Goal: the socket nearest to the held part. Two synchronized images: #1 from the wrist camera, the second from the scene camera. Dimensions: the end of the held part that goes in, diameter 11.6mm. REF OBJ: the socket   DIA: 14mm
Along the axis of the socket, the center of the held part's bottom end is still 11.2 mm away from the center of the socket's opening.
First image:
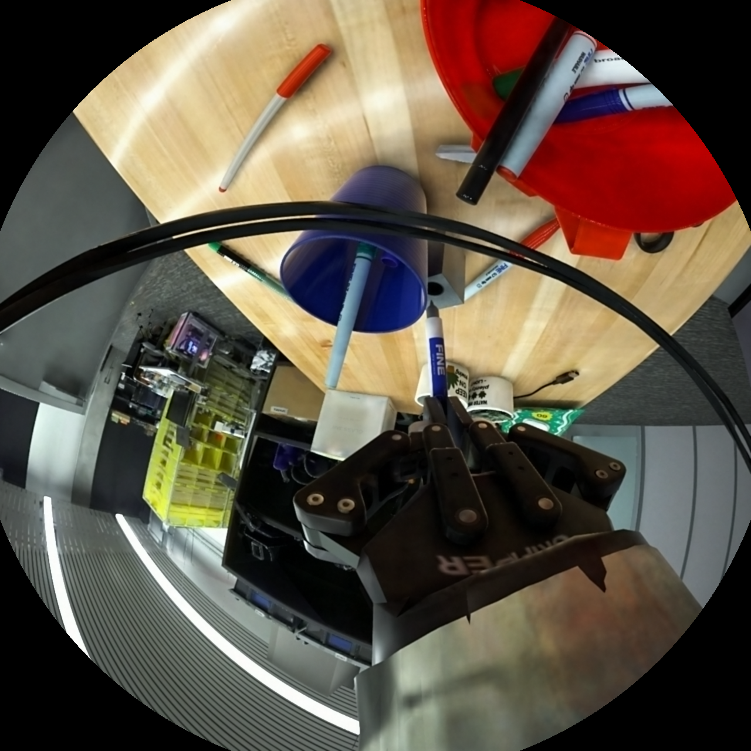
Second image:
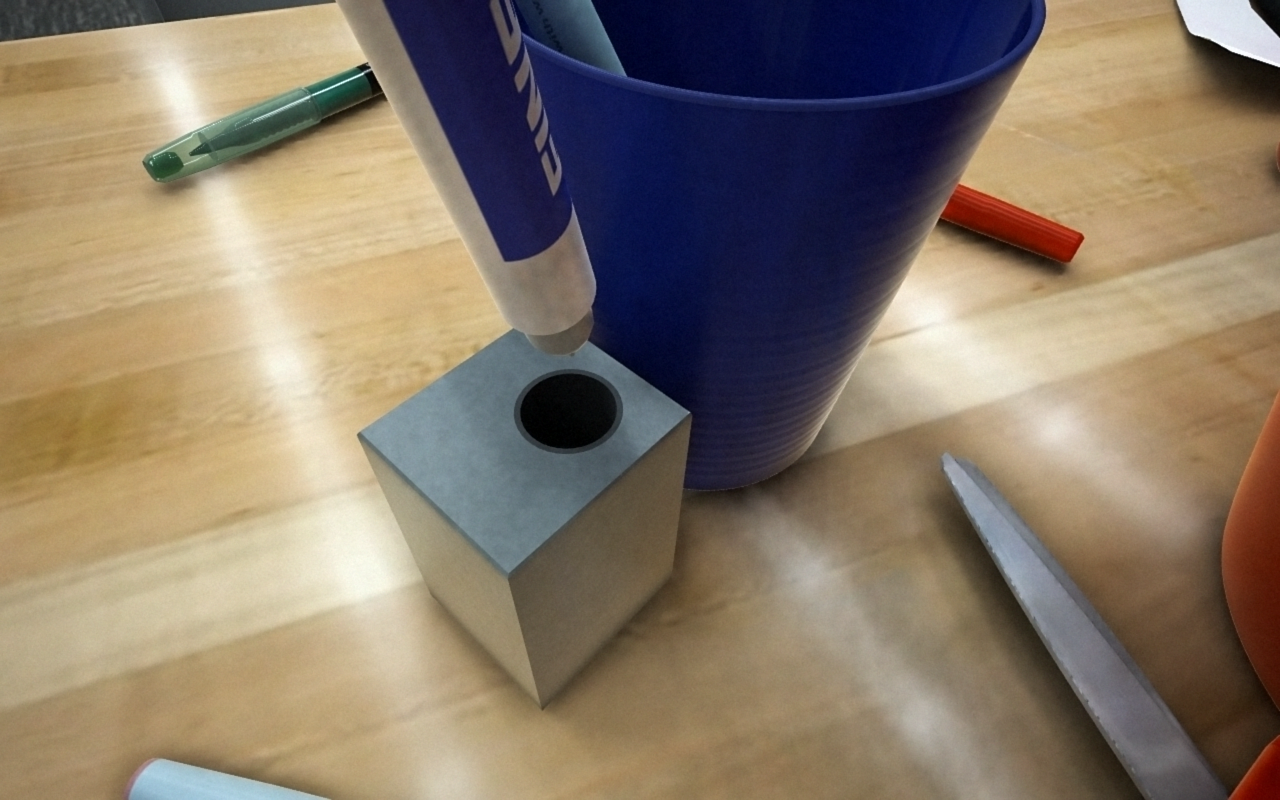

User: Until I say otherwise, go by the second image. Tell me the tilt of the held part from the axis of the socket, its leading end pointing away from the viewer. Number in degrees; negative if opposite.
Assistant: 13
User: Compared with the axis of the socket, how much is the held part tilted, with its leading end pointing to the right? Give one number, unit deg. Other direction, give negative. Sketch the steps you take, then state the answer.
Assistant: Leading end at (571, 354)
30 mm back along its center line: (511, 204)
If it were straight, that would be at (557, 151)
The difference has a component of 49.1 px to the left
At about 10.17 px/mm, that's 49.1 / 10.17 = 4.8 mm
Its back end leans asin(4.8 / 30) = 9° that way, so its leading end points to the right
Answer: 9
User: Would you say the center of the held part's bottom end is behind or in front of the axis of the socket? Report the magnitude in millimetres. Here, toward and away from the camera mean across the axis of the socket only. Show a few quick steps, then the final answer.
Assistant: The second image: leading end at (571, 354), socket at (568, 409)
The first image: leading end at (431, 300), socket at (433, 288)
Let g be the gap along the axis, d the offset away from the second image's camera, and s the offset to the right in the second image
s ≈ 1.0 mm
In the second image it looks 7.4 mm out along the axis: 0.63 g + 0.78 d - 0.01 s = 7.4
In the first image it looks 7.8 mm out along the axis: 0.76 g - 0.08 d - 0.64 s = 7.8
Solving: g = 11.2 mm, d = 0.5 mm
Answer: 0.5 mm behind
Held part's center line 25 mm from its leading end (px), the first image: (434, 334)
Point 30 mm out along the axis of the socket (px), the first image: (428, 323)
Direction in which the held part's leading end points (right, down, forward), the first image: [-0.02, -0.98, 0.20]
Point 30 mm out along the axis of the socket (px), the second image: (554, 243)
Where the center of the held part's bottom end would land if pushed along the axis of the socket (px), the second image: (575, 406)
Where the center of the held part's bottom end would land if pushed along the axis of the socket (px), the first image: (432, 287)
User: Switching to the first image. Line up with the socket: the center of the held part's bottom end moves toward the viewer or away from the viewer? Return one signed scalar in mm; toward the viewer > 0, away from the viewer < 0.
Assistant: -1.1
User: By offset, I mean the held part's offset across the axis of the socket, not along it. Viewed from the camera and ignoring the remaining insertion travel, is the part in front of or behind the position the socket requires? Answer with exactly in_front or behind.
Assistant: in_front
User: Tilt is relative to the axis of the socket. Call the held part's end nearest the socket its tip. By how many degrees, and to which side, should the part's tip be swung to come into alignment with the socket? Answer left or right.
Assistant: 12 degrees, right
